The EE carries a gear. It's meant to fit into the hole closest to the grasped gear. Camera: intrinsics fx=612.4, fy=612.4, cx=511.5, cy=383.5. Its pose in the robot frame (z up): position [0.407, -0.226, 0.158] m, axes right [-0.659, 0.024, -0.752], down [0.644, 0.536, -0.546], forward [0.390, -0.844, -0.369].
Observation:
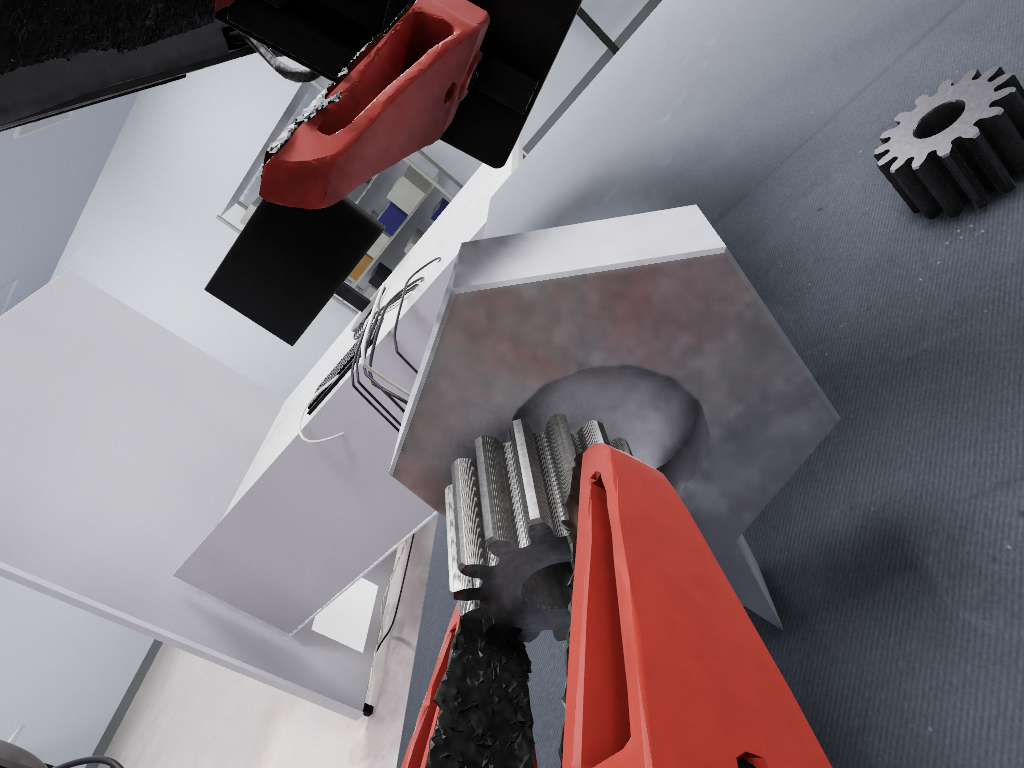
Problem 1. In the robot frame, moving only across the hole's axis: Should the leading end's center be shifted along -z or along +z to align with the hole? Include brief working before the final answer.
Move right ≈ 14.9 mm, along [-0.75, 0.04, -0.66]
Move to the far side ≈ -4.7 mm, along [0.66, -0.04, -0.75]
z: 14.9 × -0.66 + -4.7 × -0.75 = -6.3 mm
Answer: -z

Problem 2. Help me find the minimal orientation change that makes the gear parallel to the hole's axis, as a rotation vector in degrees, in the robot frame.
[9, 0, -1]

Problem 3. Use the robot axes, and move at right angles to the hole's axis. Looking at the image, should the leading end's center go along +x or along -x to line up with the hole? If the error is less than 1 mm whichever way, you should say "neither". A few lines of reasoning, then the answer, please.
Move right ≈ 14.9 mm, along [-0.75, 0.04, -0.66]
Move to the far side ≈ -4.7 mm, along [0.66, -0.04, -0.75]
x: 14.9 × -0.75 + -4.7 × 0.66 = -14.3 mm
Answer: -x

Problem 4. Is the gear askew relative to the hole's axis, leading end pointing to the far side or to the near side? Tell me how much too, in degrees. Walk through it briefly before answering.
If it were straight, the gear would be seen about 44° from end-on
It's seen about 50° from end-on
Its back end leans 50 - 44 = 6° to the far side, so its leading end points to the near side
Answer: near side, 6 deg

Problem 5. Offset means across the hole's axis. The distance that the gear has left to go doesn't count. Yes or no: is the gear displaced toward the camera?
No

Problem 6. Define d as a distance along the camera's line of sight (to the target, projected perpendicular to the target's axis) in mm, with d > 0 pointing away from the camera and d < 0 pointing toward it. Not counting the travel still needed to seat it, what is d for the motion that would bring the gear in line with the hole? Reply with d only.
-4.7

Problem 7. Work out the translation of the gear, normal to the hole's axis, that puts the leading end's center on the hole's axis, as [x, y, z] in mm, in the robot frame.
[-14.3, 0.8, -6.2]

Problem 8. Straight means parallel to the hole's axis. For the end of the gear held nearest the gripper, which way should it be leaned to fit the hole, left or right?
left
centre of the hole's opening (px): (606, 448)
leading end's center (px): (541, 483)
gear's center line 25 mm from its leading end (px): (562, 584)
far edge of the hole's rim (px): (610, 518)
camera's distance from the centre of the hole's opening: 13.6 cm
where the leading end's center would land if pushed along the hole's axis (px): (540, 471)
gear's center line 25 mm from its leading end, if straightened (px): (545, 578)
